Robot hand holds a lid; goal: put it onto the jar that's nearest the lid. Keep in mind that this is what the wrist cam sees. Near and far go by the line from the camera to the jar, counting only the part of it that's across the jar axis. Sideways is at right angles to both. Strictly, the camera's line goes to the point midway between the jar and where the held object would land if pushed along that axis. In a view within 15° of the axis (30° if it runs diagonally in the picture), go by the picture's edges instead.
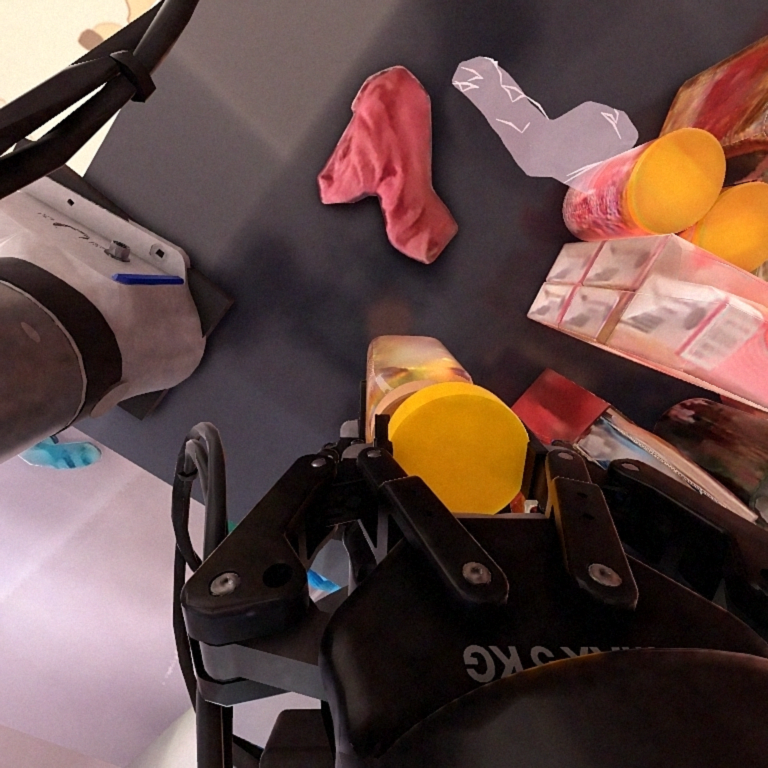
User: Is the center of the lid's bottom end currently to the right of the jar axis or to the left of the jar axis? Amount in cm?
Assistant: right, 0.97 cm
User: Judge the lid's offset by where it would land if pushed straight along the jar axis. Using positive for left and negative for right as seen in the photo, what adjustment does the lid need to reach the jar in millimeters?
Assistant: +9.7 mm
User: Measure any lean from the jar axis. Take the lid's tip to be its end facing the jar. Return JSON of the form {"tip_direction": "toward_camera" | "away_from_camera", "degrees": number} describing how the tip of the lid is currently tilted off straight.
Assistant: {"tip_direction": "away_from_camera", "degrees": 4}
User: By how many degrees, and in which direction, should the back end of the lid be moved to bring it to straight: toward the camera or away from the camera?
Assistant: 4°, away from the camera
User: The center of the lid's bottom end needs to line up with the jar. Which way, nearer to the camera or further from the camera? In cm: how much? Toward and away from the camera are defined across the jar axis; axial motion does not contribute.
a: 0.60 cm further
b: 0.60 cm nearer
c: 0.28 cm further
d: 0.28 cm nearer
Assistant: c
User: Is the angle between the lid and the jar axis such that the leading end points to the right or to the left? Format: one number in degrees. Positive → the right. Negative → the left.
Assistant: 0
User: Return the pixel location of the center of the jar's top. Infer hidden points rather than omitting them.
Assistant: [426, 440]
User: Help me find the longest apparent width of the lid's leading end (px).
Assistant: 134 px
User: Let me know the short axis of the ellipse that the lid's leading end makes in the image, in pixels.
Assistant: 120 px
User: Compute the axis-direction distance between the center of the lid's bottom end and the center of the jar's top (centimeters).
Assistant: 1.60 cm
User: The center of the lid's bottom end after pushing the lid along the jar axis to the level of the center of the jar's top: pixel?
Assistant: [443, 429]
